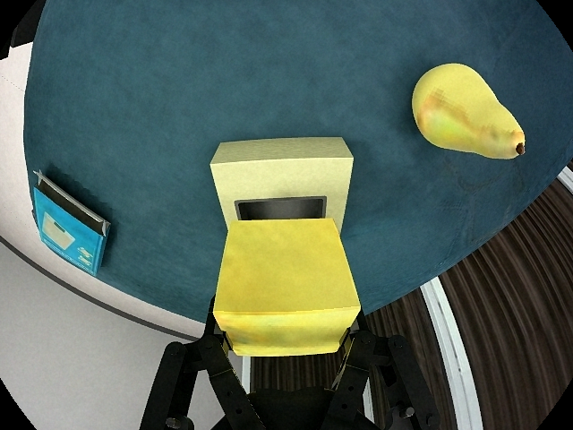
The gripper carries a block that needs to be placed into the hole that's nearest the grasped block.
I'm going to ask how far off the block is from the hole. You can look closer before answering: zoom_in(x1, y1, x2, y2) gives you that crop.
zoom_in(170, 100, 420, 350)
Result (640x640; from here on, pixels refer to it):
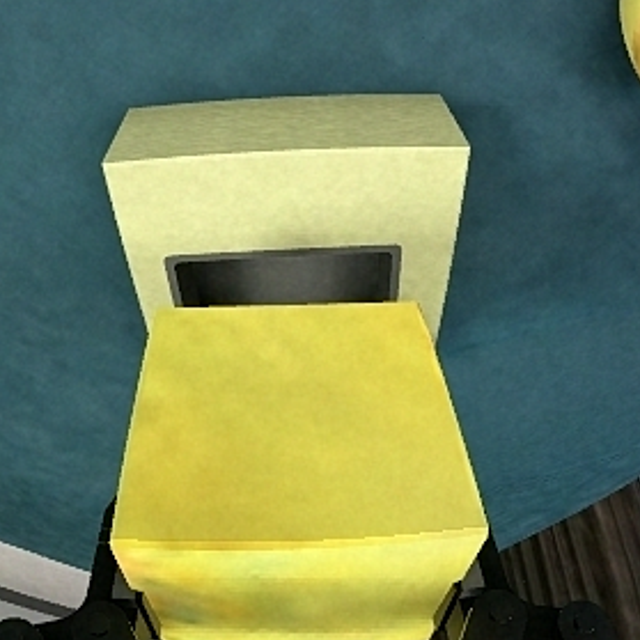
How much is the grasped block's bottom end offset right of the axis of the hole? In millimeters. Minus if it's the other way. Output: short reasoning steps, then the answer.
Leading end at (289, 390), hole at (287, 332)
Gap along the axis ≈ 38.6 mm
Pushed straight in, it lands at (287, 301)
Its miss has a component of 0.0 px right
Scale that way ≈ 2.81 px/mm
Offset = 0.0 / 2.81 = 0.0 mm
Answer: 0.0
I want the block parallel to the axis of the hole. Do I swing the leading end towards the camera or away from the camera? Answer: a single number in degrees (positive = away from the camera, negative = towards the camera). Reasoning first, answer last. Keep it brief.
If it were straight, the block would be seen about 52° from end-on
It's seen about 48° from end-on
Its rear end leans 52 - 48 = 4° towards the camera, so its leading end points away from the camera
Answer: -4
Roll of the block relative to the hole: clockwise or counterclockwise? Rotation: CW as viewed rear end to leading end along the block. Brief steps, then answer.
Across its leading end, its midline runs from (173, 391) to (404, 386)
Matched to the hole, that would run from (174, 394) to (405, 383)
So it's rolled about 2° clockwise
Answer: clockwise
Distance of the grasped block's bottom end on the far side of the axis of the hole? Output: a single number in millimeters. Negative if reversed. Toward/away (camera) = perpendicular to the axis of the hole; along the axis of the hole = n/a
-15.8
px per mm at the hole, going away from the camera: 1.9
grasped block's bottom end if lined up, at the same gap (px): (290, 420)
